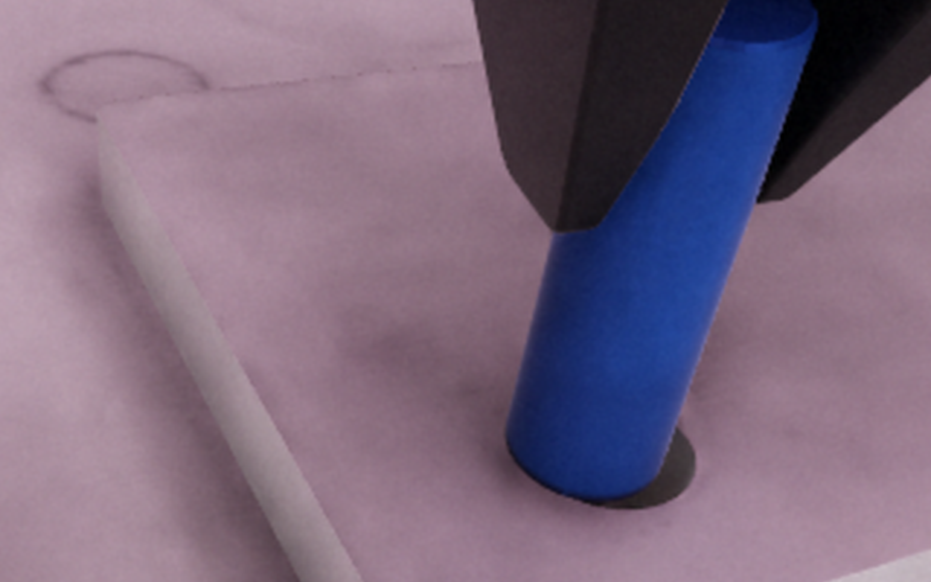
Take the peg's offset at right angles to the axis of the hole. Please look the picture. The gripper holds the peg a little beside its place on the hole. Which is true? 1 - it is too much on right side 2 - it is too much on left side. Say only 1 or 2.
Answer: 2
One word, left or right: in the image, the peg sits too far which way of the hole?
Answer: left
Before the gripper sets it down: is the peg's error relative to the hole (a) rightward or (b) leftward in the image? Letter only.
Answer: b
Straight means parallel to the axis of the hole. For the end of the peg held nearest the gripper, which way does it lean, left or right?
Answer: right
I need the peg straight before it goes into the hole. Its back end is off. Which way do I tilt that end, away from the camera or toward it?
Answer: Away from the camera.
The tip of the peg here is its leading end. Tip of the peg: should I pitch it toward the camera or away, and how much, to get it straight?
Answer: Toward, 4°
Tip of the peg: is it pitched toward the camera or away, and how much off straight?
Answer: Away, 4°
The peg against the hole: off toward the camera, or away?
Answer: toward the camera
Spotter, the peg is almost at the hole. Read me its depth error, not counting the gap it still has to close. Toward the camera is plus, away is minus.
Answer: +2.8 mm
